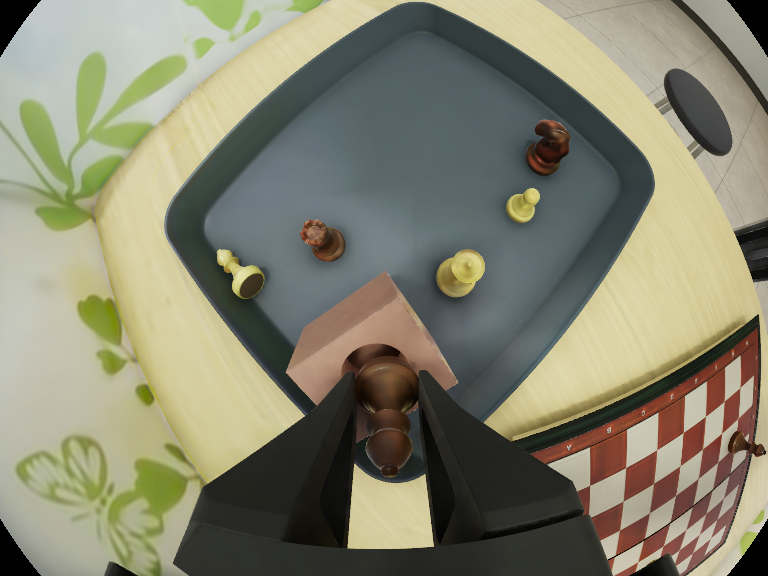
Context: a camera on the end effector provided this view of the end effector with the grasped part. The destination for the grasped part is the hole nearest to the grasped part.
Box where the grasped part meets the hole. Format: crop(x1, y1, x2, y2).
crop(260, 360, 450, 550)
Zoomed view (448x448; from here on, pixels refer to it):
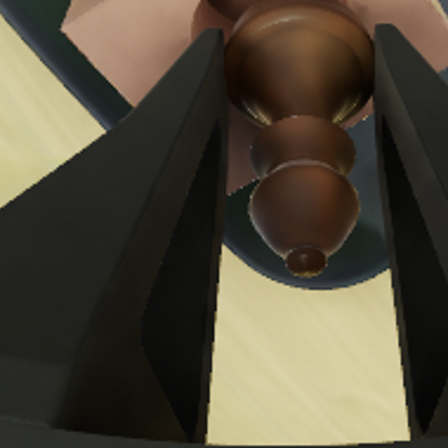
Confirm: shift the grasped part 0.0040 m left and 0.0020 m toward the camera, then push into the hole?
No. Swing the grasped part's back end 4° right, pivoting on its leading end. Then make that move, and guide it straight in.
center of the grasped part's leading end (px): [299, 50]
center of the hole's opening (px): [273, 35]
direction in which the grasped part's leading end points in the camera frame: [-0.01, -0.24, 0.97]
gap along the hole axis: 0.0032 m
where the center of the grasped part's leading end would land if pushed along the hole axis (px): [297, 41]
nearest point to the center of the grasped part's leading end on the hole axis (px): [274, 44]
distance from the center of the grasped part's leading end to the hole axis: 0.0045 m
